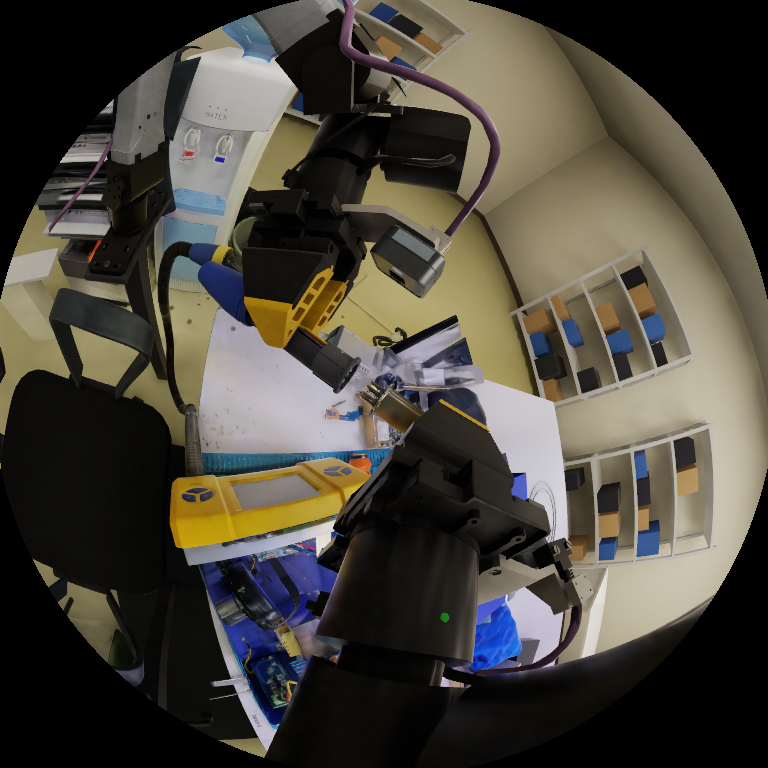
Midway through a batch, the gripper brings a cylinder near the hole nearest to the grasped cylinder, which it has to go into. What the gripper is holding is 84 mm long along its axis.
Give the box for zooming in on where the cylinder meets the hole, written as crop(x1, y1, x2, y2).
crop(310, 340, 420, 450)
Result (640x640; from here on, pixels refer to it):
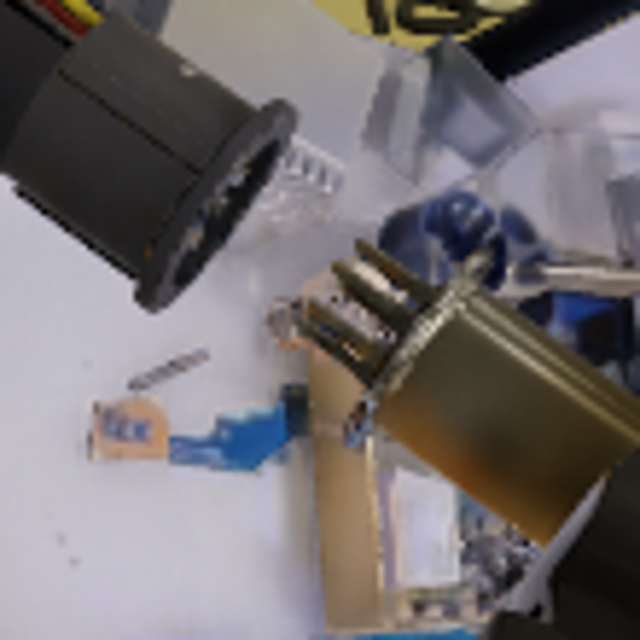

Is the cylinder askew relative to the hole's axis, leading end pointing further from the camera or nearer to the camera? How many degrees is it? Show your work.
If it were straight, the cylinder would be seen about 86° from end-on
It's seen about 80° from end-on
Its rear end leans 86 - 80 = 6° nearer to the camera, so its leading end points further from the camera
=> further, 6°
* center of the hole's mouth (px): (226, 212)
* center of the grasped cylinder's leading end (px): (330, 282)
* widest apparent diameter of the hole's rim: 179 px
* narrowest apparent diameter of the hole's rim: 26 px
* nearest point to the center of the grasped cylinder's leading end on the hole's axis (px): (326, 285)
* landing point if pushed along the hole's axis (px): (230, 210)
